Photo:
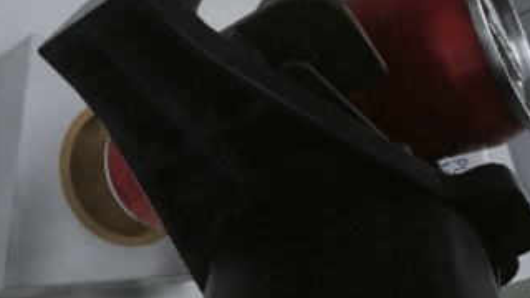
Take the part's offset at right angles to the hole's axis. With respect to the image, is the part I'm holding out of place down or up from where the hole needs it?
down
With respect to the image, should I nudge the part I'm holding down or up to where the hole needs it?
up
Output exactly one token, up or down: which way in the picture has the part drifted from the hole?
down
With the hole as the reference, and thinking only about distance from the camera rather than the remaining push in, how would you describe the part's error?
Closer to the camera than the target
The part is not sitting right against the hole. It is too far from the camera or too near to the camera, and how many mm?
Too near to the camera, by 6.2 mm.
